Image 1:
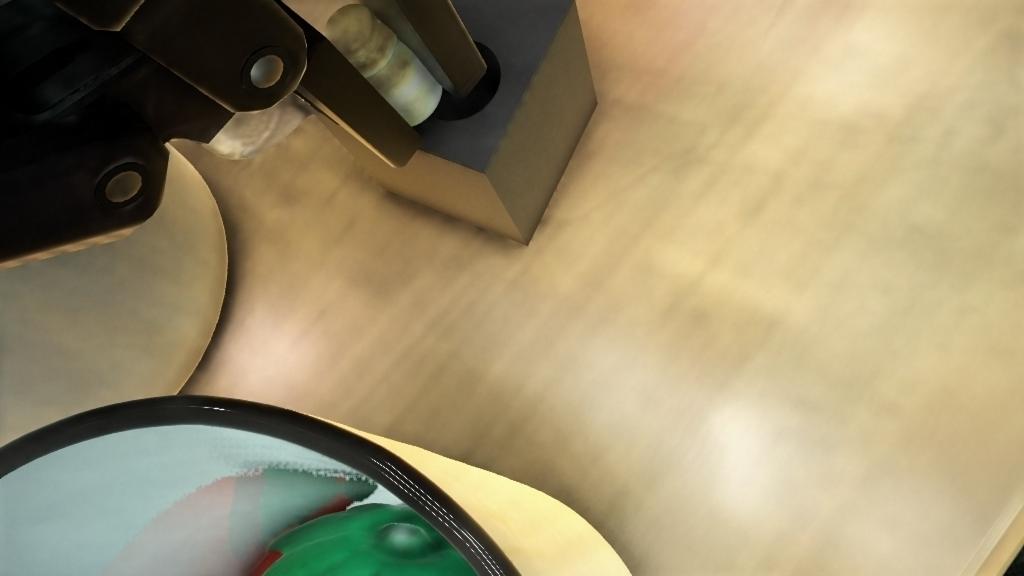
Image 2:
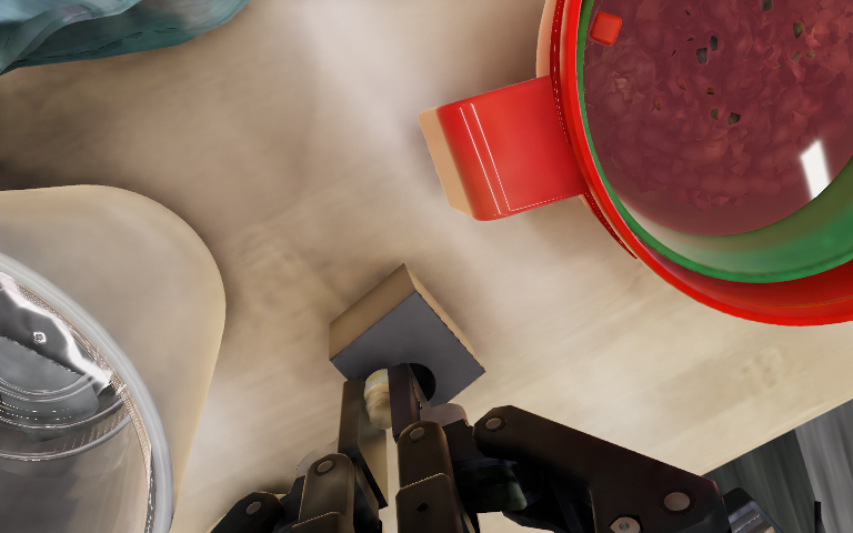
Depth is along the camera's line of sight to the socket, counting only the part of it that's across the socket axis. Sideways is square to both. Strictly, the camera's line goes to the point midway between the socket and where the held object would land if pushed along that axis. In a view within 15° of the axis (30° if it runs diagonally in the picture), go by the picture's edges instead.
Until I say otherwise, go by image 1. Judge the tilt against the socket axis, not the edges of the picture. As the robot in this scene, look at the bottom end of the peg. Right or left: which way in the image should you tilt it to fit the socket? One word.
left
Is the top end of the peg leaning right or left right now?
Left
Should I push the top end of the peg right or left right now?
Right
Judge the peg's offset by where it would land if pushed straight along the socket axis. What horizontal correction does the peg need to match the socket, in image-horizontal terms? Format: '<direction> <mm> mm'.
right 8.4 mm
